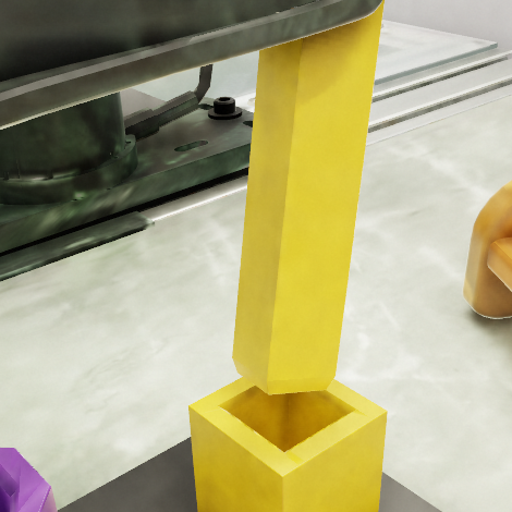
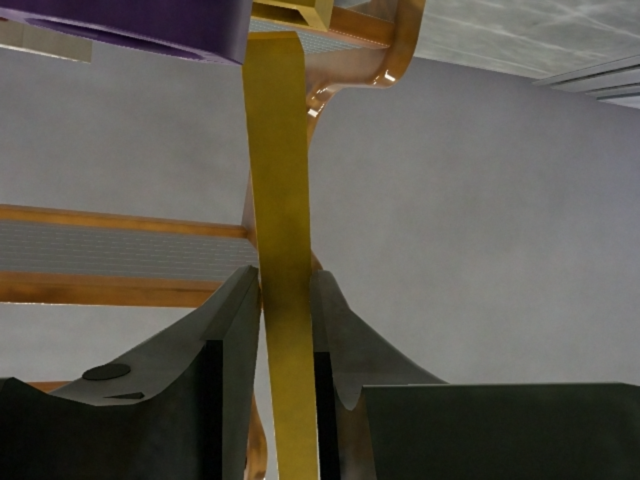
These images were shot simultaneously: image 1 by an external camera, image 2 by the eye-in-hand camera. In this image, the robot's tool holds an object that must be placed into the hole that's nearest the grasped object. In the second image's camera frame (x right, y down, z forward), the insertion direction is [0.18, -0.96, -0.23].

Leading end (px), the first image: [281, 381]
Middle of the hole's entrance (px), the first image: [286, 407]
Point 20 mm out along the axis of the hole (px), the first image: [286, 314]
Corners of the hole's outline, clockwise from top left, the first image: [221, 405], [288, 369], [352, 409], [283, 451]
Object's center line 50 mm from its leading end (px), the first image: [312, 92]
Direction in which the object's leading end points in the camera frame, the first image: [-0.08, 0.95, 0.29]
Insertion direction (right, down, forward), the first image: [0.06, 0.82, 0.57]
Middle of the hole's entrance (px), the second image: [265, 11]
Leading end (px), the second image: [270, 34]
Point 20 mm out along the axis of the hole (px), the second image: [251, 102]
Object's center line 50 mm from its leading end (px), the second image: [283, 230]
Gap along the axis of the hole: 4 mm
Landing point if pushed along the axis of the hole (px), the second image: [274, 13]
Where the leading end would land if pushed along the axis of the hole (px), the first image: [281, 401]
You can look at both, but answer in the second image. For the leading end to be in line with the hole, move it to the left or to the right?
Left
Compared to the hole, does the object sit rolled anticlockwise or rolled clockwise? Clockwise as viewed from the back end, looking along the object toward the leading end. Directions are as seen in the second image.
Clockwise
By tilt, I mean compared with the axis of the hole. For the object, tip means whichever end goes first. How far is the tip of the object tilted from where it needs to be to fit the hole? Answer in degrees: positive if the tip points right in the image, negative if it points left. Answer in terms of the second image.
-13°
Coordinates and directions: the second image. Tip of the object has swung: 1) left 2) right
1
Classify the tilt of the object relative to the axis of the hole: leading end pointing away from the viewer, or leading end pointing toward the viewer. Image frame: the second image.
Toward
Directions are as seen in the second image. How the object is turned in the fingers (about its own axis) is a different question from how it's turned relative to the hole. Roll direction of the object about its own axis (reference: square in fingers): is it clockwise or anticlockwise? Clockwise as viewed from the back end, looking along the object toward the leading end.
Clockwise
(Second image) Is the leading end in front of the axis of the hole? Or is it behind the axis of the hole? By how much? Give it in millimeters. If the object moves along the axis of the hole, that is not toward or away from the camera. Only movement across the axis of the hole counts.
0 mm
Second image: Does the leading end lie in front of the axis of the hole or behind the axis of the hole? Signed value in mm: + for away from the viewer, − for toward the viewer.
0
